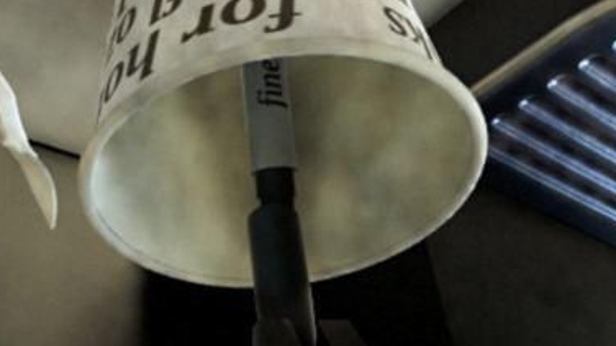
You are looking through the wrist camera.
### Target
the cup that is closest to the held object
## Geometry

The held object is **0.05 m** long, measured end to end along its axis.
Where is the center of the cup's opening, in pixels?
(276, 191)
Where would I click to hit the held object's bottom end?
(272, 221)
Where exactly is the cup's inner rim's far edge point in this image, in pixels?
(289, 282)
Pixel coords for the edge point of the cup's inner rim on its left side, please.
(95, 218)
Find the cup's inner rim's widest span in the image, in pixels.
384
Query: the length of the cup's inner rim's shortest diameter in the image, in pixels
221
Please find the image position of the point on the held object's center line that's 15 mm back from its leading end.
(280, 272)
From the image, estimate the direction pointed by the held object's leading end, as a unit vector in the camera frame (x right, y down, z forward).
[0.02, -0.75, 0.66]
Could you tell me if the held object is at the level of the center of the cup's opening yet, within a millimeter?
No
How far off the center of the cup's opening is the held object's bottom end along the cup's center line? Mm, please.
4 mm
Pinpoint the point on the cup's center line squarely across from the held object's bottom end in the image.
(278, 206)
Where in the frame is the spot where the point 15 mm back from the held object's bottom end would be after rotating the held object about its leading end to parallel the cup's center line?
(281, 278)
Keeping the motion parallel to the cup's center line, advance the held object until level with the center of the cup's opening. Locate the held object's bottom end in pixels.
(270, 206)
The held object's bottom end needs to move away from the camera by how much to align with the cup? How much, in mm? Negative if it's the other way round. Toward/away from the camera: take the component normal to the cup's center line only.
-6
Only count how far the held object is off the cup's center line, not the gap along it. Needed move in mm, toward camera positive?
6 mm
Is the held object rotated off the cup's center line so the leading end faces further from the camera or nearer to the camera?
Further
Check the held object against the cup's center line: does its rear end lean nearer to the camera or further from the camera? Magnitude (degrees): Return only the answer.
8° nearer
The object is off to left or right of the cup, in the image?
Left
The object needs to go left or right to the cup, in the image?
Right
